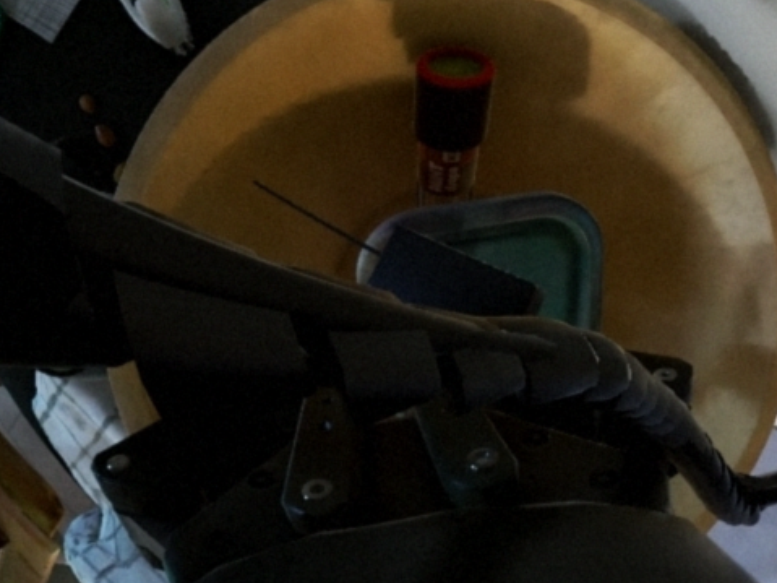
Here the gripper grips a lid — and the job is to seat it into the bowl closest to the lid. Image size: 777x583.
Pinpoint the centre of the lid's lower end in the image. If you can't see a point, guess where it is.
[487, 314]
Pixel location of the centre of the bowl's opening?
[470, 305]
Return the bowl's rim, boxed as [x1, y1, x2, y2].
[219, 67, 682, 528]
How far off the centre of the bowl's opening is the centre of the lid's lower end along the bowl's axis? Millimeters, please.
Can't tell exactly when looking along the axis: probably 30 to 55 mm. A side view would help.
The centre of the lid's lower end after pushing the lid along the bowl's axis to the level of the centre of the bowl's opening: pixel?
[463, 304]
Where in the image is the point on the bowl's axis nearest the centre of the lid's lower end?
[495, 315]
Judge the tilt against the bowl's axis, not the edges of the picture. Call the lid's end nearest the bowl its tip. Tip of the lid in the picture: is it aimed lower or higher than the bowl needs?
higher
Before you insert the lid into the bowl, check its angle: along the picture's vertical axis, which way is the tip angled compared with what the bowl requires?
Up
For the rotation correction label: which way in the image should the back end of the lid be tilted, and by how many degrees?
Left, 4.5°
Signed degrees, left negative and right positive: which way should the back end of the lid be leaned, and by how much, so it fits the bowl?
-4.5°
